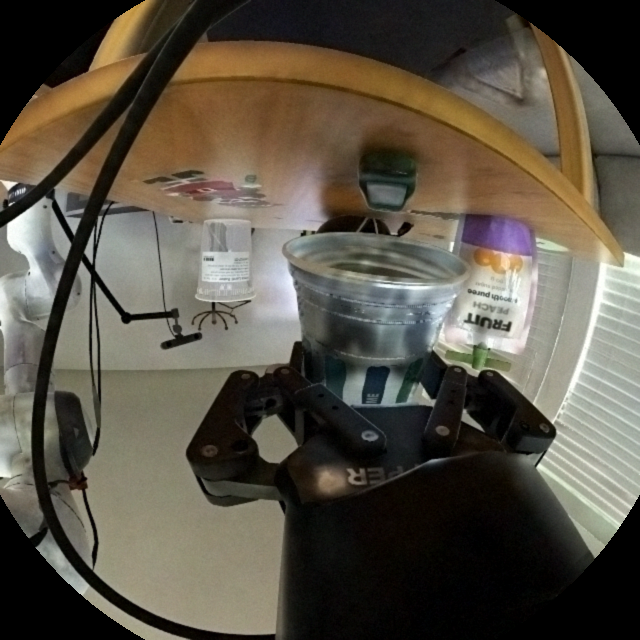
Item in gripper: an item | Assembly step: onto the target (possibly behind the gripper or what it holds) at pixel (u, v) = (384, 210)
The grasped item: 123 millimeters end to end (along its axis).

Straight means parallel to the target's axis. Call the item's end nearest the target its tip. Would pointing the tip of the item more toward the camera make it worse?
Yes
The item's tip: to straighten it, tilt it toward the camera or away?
Away, by 13°.
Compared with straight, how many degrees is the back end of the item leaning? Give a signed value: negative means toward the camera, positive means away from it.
+13°
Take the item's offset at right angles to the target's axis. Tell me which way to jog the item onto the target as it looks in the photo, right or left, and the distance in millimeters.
Right, 1.9 millimeters
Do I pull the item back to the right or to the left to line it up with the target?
right
